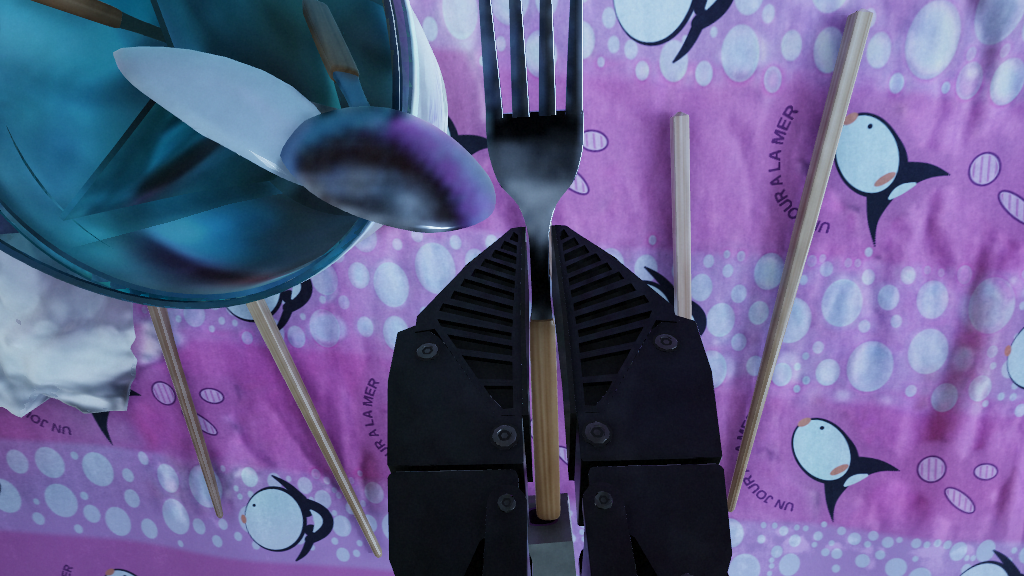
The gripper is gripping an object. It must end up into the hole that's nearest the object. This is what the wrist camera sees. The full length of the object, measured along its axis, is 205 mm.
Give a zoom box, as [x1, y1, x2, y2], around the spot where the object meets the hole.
[490, 450, 590, 550]
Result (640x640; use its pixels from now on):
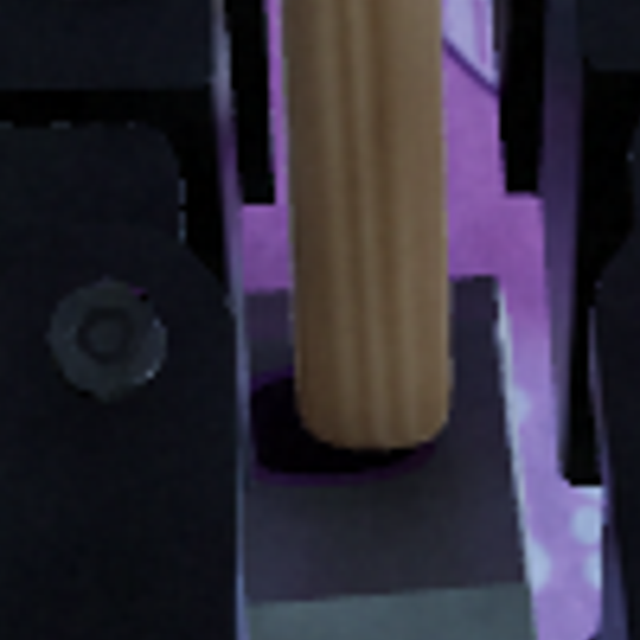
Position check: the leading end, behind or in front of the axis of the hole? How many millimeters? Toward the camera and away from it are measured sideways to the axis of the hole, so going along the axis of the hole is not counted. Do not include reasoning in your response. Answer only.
in front, 0.5 mm
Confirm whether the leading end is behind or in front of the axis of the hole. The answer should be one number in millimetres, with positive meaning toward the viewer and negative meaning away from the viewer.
+0.5
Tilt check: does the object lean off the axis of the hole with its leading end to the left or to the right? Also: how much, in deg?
left, 3.1°
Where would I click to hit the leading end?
(374, 418)
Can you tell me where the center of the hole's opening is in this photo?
(332, 422)
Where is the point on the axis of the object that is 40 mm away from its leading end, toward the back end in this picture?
(361, 30)
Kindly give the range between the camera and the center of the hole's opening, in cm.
23.2 cm
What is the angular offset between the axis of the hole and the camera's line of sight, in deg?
38.0°
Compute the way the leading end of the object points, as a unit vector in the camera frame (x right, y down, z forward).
[0.06, 0.84, 0.54]
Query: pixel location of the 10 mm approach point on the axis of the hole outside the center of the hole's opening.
(318, 320)
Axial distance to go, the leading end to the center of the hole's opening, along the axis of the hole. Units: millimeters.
0.5 mm
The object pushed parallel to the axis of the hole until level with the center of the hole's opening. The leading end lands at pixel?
(374, 423)
